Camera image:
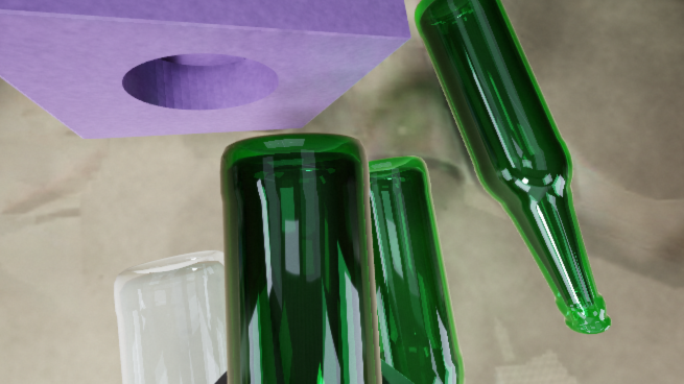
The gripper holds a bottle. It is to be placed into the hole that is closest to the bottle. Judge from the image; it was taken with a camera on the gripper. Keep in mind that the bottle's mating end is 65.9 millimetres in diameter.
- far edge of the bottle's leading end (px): x=288, y=150
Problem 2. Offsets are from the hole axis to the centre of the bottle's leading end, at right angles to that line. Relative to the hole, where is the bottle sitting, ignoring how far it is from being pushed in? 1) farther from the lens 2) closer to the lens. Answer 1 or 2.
2
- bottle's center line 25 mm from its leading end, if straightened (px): x=301, y=196
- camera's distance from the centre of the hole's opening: 16.5 cm
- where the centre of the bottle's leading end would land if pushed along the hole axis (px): x=285, y=76
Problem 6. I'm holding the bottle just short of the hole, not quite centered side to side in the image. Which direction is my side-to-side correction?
Leftward.
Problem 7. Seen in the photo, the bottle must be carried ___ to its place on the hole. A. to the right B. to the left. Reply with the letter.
B
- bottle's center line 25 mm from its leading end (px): x=296, y=197
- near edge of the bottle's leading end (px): x=302, y=130
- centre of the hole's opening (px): x=206, y=87
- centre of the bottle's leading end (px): x=294, y=142
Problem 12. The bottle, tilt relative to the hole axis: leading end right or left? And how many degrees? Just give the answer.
4° right
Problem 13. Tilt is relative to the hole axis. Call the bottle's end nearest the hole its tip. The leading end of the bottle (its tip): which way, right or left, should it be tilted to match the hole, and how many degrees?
Left, 4°
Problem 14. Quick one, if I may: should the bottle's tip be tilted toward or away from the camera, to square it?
Away
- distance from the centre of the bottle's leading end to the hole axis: 0.0374 m
